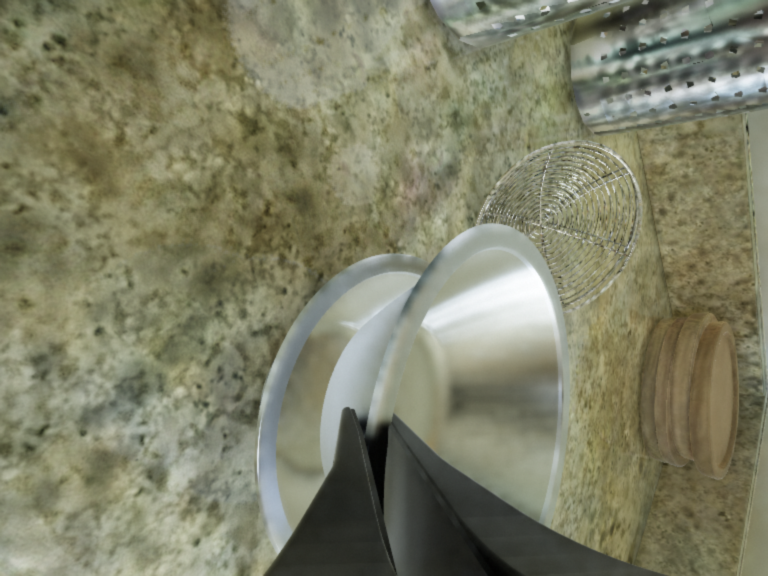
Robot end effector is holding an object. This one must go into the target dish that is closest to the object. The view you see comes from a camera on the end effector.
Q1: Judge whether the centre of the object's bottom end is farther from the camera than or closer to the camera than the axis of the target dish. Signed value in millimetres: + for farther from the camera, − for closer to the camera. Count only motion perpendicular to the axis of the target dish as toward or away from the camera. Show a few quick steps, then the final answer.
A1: Leading end at (385, 410), target dish at (398, 418)
Gap along the axis ≈ 8.6 mm
Pushed straight in, it lands at (369, 406)
Its miss has a component of 30.9 px closer to the camera
Scale that way ≈ 1.56 px/mm
Offset = 30.9 / 1.56 = 19.8 mm
Answer: -19.8
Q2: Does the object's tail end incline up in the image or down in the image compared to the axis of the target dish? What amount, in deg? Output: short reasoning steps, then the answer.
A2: Leading end at (385, 410)
30 mm back along its center line: (452, 425)
If it were straight, that would be at (448, 426)
The difference has a component of 2.3 px up in the image
At about 2.9 px/mm, that's 2.3 / 2.9 = 0.8 mm
Its tail end leans asin(0.8 / 30) = 2° that way, so its leading end points down in the image
Answer: 2 degrees up
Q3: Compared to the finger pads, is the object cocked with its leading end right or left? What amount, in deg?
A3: 43 degrees left
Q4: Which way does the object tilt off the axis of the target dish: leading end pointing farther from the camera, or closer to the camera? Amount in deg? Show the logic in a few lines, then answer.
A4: If it were straight, the object would be seen about 50° from end-on
It's seen about 54° from end-on
Its tail end leans 54 - 50 = 4° farther from the camera, so its leading end points closer to the camera
Answer: 4 degrees closer
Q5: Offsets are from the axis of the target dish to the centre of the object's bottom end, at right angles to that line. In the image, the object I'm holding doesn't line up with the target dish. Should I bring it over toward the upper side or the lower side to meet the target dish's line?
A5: lower
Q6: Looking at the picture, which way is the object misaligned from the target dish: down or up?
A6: Up
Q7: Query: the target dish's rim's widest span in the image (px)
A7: 310
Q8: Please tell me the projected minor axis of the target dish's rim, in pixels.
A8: 192
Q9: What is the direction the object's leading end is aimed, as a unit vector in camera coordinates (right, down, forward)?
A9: [-0.79, -0.03, 0.61]
